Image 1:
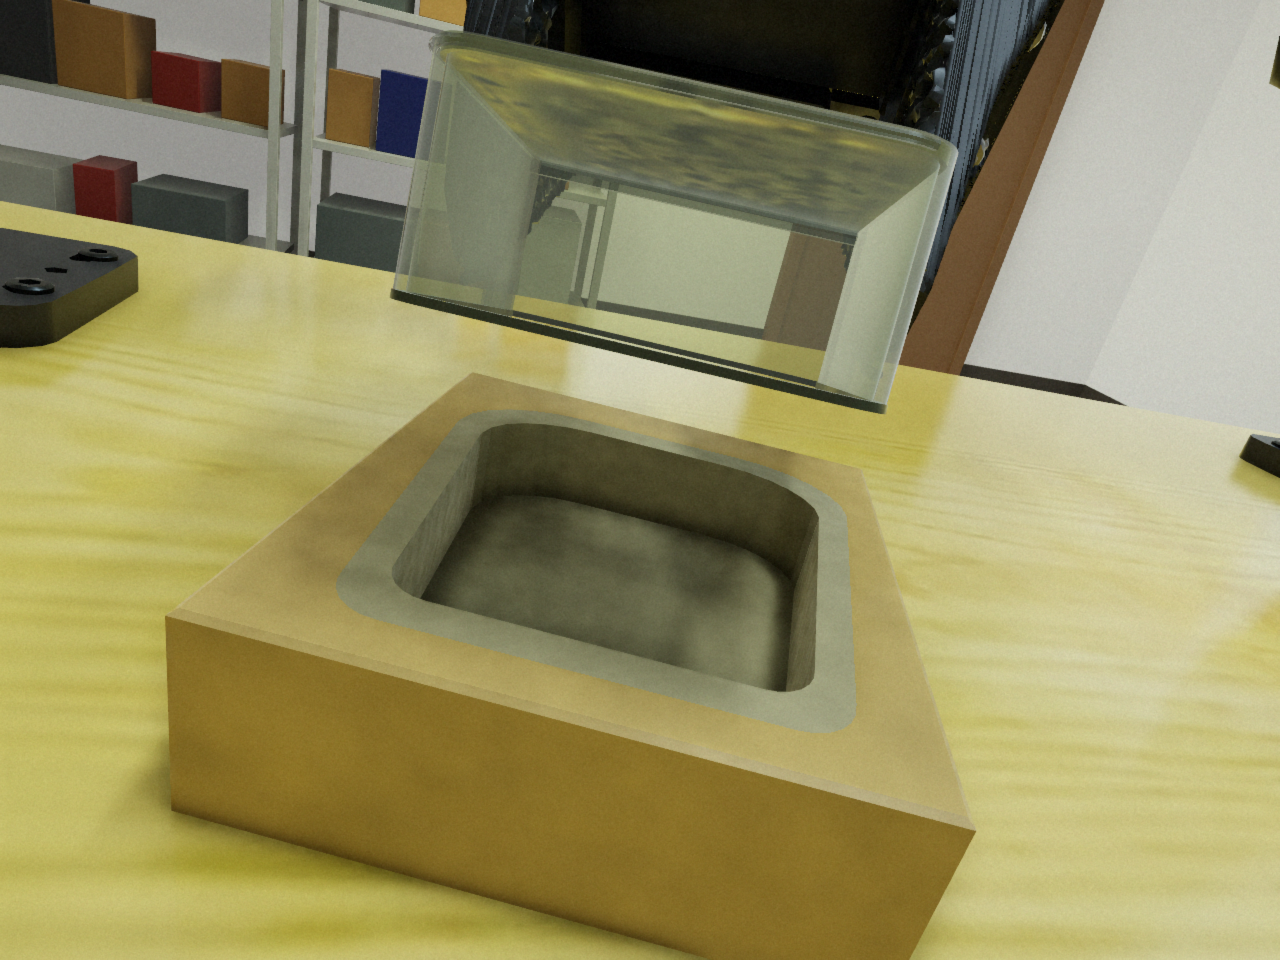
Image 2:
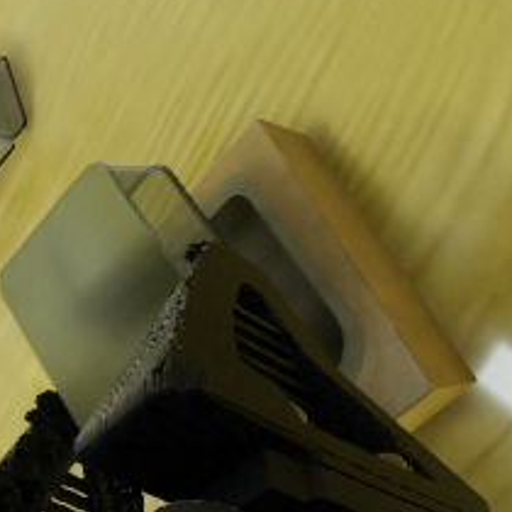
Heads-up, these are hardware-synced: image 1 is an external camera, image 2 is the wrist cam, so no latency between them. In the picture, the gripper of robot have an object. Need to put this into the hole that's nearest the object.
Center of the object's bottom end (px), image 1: [653, 352]
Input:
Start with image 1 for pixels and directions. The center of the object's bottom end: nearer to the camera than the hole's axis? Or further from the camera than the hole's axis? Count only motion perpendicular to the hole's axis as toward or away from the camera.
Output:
Nearer
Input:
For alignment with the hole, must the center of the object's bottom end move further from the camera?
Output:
Yes
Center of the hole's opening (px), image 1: [633, 523]
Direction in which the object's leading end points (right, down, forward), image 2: [0.61, 0.06, 0.79]
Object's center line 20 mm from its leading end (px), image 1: [691, 188]
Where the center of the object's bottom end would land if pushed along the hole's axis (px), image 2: [232, 312]
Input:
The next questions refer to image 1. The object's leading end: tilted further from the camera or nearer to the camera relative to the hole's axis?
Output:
Nearer
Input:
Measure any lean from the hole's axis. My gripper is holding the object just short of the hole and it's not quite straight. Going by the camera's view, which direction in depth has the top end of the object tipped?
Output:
Away from the camera
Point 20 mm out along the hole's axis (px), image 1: [664, 390]
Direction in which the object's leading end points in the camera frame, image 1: [-0.22, 0.96, 0.18]
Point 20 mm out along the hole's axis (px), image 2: [181, 326]
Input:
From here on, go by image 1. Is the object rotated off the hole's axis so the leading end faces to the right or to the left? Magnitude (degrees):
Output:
0°
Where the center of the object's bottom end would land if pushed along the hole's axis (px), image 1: [613, 529]
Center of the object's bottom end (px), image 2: [166, 309]
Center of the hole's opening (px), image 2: [232, 327]
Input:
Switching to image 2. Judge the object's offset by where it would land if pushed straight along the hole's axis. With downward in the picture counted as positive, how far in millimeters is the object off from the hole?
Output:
-4.2 mm
